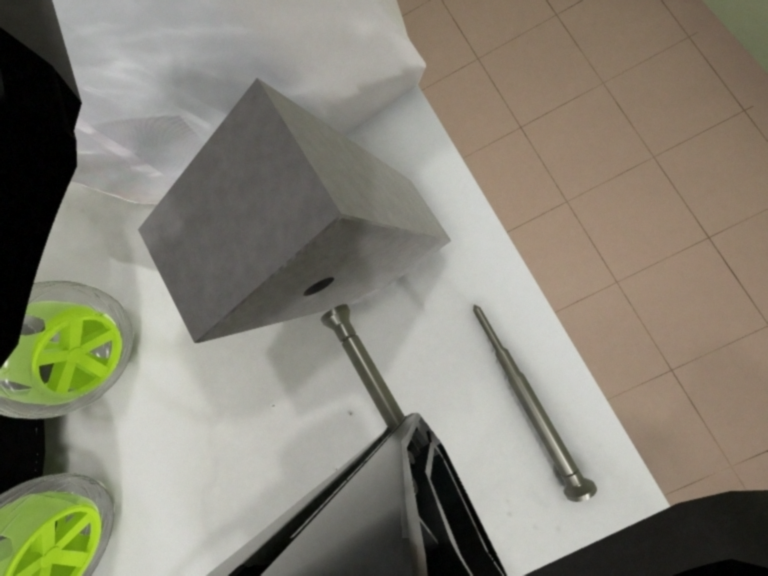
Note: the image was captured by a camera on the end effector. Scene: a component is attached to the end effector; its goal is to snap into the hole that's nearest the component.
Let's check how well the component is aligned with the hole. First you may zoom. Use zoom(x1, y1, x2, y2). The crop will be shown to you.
zoom(250, 240, 410, 400)
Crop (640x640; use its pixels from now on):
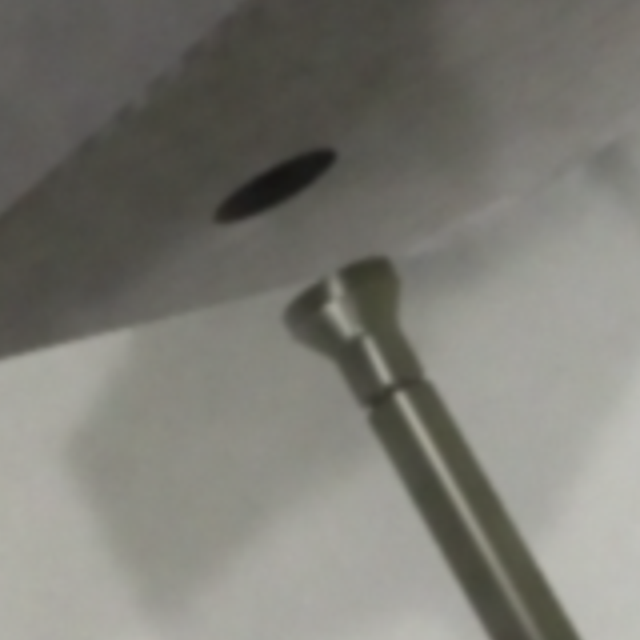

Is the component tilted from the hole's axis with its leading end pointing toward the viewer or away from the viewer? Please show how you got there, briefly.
If it were straight, the component would be seen about 80° from end-on
It's seen about 73° from end-on
Its rear end leans 80 - 73 = 7° toward the viewer, so its leading end points away from the viewer
Final answer: Away

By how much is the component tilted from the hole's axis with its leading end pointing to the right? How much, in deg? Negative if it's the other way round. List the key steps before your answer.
Leading end at (334, 286)
20 mm back along its center line: (455, 498)
If it were straight, that would be at (457, 499)
The difference has a component of 2.1 px to the left
At about 12.83 px/mm, that's 2.1 / 12.83 = 0.2 mm
Its rear end leans asin(0.2 / 20) = 1° that way, so its leading end points to the right
Final answer: 1
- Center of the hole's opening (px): (275, 187)
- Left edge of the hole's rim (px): (213, 221)
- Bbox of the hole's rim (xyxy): [213, 149, 336, 224]
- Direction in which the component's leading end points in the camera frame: [-0.52, -0.81, 0.28]
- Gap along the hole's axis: 9.7 mm
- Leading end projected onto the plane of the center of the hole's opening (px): (276, 187)
